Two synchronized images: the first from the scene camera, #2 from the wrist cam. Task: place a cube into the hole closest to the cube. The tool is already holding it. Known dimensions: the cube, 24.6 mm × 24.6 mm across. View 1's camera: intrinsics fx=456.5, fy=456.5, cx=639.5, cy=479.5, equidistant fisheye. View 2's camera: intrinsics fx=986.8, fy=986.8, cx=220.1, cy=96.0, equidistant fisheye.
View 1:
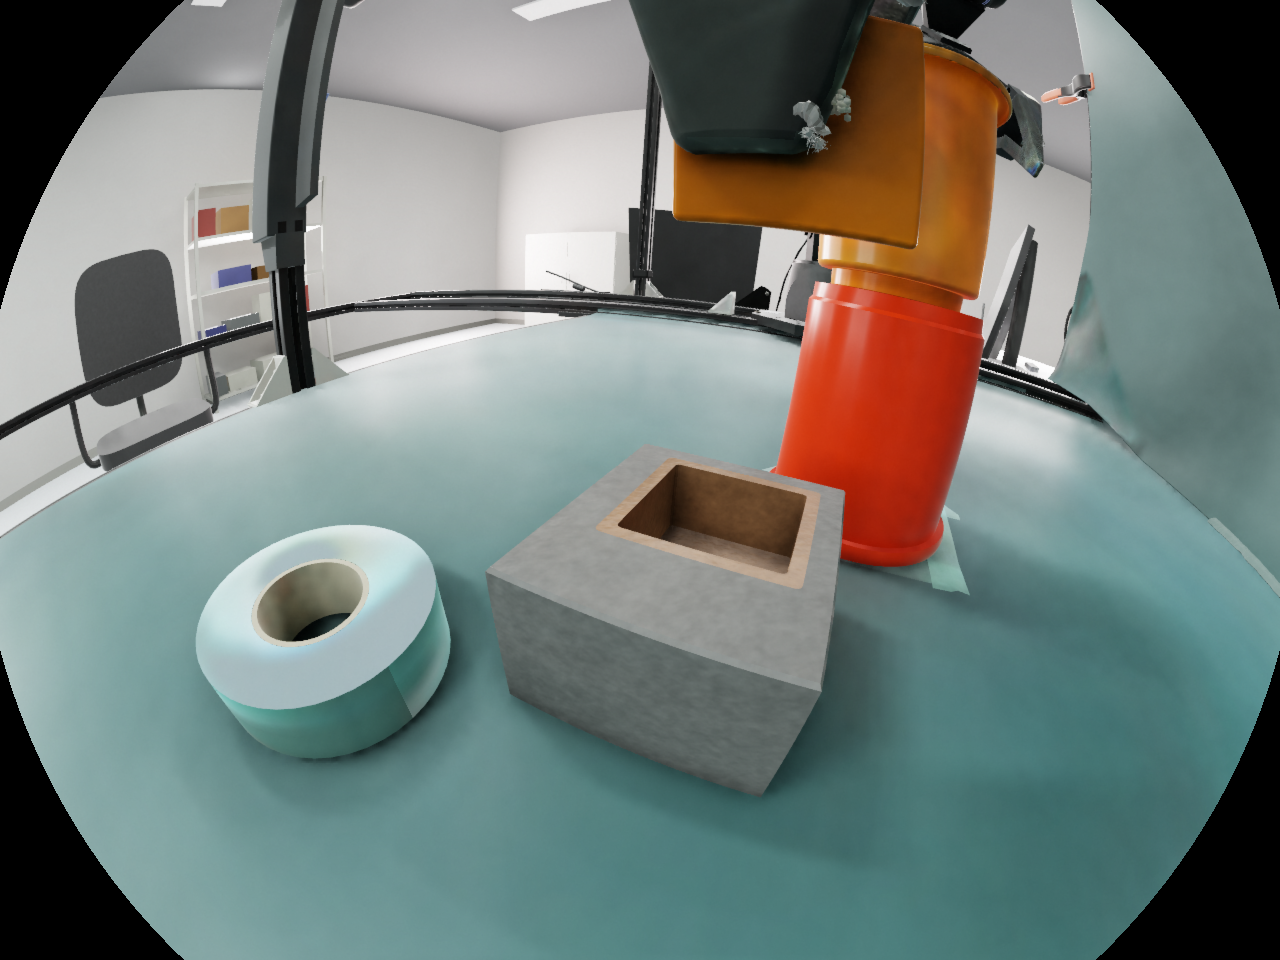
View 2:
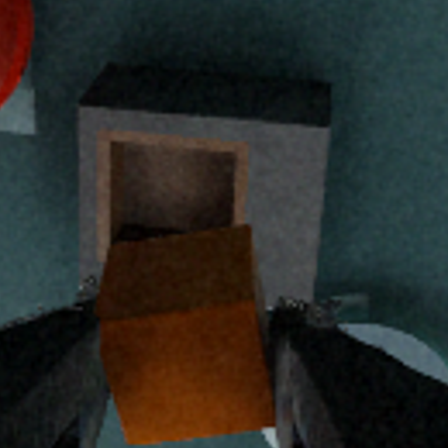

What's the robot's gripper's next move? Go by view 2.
Swing the cube's back end 6° left, pivoting on its leading end. Twist it 13° clockwise, as seen from its back end. Move the cube 9.2 mm left and 8.3 mm farther from the camera. Then slide it straight in.
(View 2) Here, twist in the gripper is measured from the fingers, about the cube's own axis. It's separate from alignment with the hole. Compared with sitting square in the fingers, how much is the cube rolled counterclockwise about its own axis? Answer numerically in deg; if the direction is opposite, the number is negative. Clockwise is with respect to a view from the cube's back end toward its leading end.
+13
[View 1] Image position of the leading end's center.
[787, 229]
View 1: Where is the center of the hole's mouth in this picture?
[722, 509]
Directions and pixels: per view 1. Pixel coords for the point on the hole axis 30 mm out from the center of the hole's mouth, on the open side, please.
[746, 336]
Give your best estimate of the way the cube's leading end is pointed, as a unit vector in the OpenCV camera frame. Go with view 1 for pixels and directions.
[0.00, 0.85, 0.53]
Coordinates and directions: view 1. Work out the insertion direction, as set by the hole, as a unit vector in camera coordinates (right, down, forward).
[-0.05, 0.89, 0.45]
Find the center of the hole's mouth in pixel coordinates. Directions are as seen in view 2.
[170, 204]
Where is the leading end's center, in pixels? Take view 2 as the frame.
[192, 294]
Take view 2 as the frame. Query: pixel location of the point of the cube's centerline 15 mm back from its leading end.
[189, 342]
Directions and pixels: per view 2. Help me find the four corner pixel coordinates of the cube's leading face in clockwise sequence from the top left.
[107, 243], [250, 221], [272, 341], [138, 360]
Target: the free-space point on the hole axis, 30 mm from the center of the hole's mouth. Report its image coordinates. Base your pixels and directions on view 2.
[145, 272]
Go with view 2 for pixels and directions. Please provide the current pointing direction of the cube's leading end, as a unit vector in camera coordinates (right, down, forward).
[0.00, -0.35, 0.94]
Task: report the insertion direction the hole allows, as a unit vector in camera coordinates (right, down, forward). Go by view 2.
[0.12, -0.33, 0.94]
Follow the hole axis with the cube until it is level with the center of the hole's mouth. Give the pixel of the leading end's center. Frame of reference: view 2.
[222, 185]
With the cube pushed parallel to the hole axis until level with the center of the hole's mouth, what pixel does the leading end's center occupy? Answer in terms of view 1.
[739, 551]
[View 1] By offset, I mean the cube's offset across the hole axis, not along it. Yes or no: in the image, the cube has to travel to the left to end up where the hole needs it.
Yes
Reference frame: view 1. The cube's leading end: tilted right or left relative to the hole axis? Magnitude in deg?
1° right
